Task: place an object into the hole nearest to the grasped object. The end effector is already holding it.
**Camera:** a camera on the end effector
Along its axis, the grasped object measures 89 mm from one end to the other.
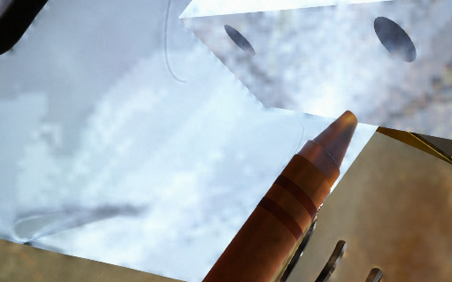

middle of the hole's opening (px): x=395, y=40
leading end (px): x=352, y=116
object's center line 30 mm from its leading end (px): x=265, y=241
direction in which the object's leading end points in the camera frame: [0.58, -0.73, 0.36]
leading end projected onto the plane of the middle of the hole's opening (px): x=397, y=41
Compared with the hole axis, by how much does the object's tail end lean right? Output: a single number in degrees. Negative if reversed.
-3
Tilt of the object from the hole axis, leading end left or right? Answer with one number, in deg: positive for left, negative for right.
-3
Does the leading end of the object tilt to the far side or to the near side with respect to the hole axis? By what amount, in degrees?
far side, 5°
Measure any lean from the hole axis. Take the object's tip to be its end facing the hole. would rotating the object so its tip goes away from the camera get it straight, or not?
no
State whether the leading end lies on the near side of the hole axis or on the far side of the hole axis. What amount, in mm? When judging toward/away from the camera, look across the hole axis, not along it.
far side, 0.1 mm
